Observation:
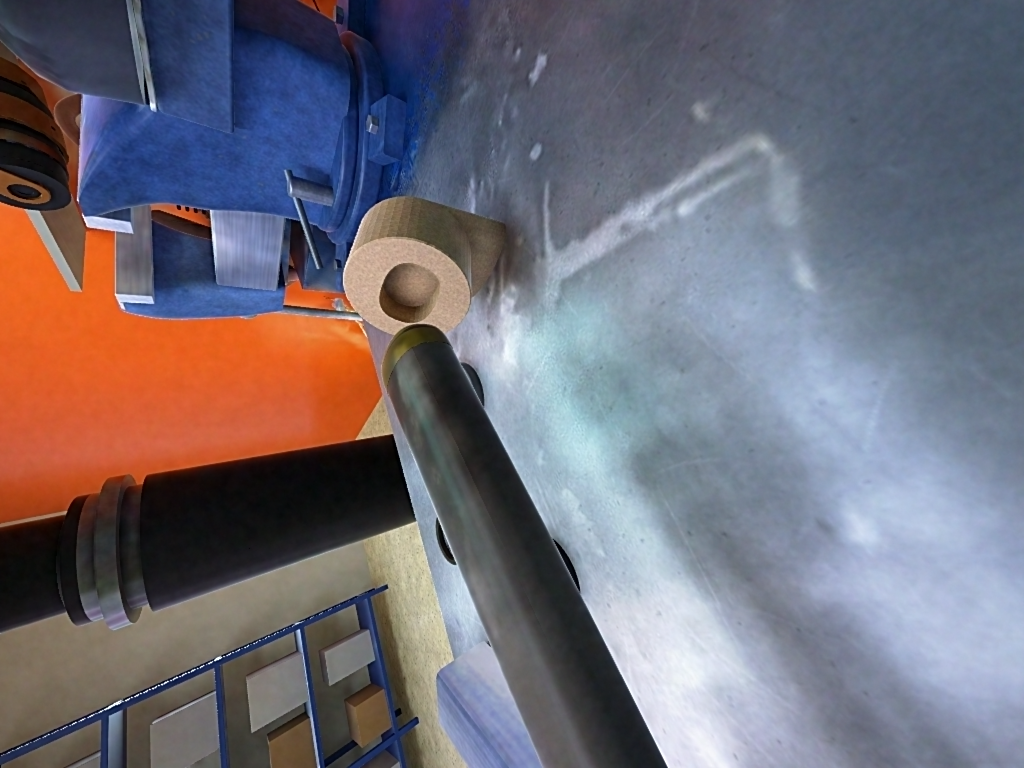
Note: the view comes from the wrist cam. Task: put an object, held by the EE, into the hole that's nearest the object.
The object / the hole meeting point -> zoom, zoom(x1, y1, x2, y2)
zoom(50, 80, 650, 680)
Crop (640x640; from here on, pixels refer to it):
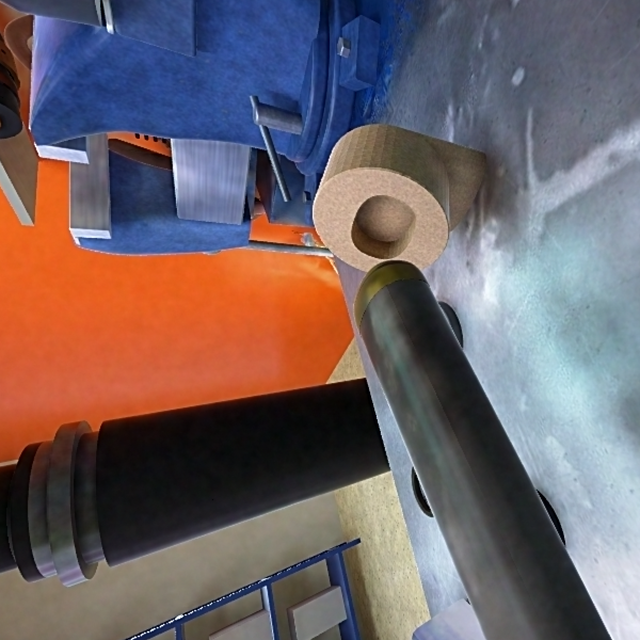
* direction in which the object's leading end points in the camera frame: [-0.46, -0.75, 0.47]
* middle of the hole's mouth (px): (383, 229)
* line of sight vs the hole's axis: 39°
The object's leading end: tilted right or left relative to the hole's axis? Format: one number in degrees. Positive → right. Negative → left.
-24
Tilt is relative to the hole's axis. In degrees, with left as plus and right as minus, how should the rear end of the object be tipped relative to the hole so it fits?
+24°
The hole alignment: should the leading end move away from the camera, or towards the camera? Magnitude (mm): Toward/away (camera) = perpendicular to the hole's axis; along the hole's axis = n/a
4.9 mm away
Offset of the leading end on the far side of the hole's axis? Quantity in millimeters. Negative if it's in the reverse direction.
-4.9
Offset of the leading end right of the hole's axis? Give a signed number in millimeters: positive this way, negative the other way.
+3.2
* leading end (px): (384, 288)
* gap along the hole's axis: 35.9 mm
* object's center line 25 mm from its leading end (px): (411, 346)
